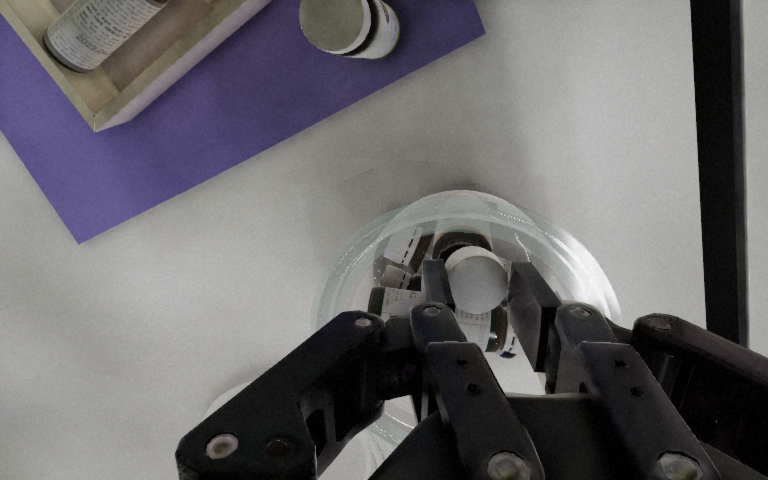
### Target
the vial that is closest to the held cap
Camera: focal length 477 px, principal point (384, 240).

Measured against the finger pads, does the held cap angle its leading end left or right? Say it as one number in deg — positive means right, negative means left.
1

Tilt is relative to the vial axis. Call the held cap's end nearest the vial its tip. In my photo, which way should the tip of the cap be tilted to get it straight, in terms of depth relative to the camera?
Toward the camera

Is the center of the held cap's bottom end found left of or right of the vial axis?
Right

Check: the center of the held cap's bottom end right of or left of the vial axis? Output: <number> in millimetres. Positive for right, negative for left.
3.4

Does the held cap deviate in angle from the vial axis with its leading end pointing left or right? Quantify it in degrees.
8° left

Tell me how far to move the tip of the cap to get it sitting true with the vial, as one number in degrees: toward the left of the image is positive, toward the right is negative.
-8°
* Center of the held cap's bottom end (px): (471, 273)
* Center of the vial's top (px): (461, 267)
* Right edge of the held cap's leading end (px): (499, 272)
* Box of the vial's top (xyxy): [437, 244, 486, 288]
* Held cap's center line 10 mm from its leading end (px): (475, 281)
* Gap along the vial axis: 4.5 mm
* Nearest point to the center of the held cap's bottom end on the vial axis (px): (461, 271)
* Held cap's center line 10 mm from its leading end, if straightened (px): (471, 284)
